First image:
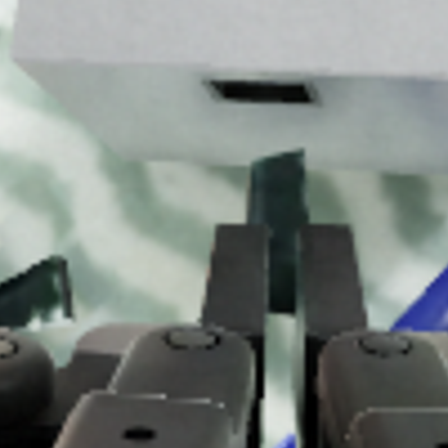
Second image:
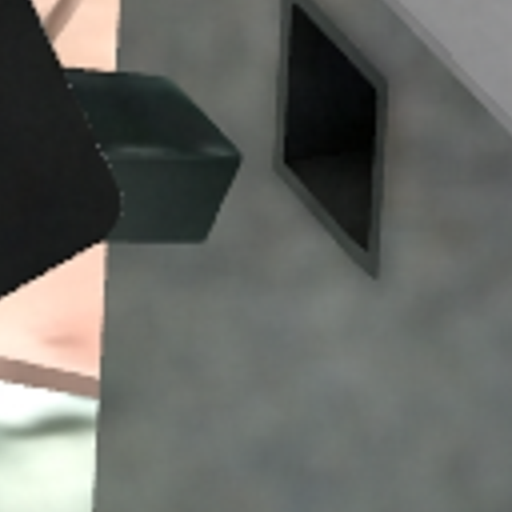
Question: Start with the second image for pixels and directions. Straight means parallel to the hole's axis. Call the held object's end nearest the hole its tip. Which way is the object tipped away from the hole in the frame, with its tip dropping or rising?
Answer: dropping
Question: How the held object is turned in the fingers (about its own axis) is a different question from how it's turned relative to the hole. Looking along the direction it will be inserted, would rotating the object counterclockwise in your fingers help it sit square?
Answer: Yes
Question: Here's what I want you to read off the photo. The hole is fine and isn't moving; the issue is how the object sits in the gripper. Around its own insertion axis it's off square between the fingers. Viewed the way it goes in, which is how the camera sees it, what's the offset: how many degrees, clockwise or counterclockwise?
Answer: 7.3 degrees clockwise
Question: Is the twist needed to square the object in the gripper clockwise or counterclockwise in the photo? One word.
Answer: counterclockwise
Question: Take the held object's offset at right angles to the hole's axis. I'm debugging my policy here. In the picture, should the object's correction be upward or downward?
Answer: Upward
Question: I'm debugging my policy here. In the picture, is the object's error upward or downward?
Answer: Downward
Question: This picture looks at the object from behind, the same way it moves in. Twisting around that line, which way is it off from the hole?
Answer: Clockwise.
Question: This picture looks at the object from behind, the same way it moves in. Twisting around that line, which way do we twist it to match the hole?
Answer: Counterclockwise.
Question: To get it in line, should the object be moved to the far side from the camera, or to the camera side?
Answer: To the far side from the camera, 3.2 mm.
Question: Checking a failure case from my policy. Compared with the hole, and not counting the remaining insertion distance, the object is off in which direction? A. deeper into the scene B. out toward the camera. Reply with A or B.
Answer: B
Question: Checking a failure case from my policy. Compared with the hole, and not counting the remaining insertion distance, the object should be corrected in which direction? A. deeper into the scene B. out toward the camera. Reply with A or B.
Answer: A
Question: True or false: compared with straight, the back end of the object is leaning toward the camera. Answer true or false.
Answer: true
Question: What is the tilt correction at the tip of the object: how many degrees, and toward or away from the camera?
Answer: 7.7° toward the camera
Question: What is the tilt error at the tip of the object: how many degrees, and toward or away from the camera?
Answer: 7.7° away from the camera
